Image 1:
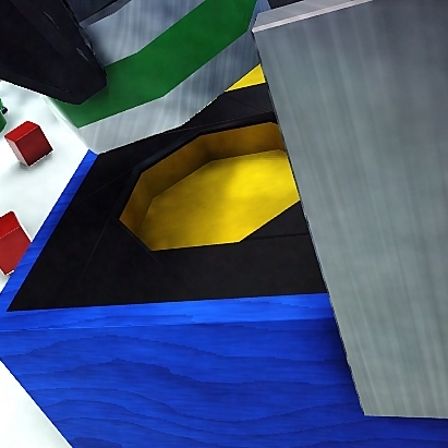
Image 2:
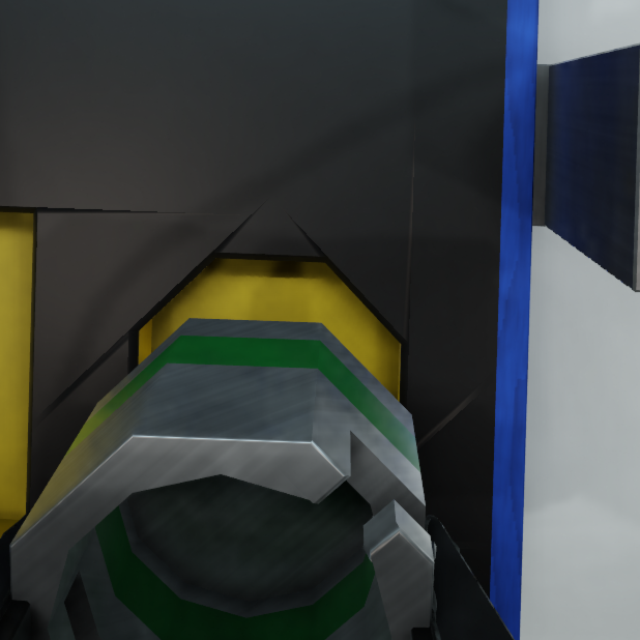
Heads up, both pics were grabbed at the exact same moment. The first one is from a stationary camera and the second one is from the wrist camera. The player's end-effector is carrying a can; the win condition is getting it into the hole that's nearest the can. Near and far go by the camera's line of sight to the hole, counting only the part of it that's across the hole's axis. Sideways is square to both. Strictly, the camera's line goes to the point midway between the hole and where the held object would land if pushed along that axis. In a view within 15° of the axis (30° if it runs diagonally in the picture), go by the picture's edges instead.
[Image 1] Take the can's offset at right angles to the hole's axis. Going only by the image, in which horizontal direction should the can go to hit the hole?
Rightward
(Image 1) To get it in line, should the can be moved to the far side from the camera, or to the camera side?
To the far side from the camera, 1 mm.
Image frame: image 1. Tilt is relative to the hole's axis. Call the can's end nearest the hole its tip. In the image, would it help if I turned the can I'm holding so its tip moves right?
No
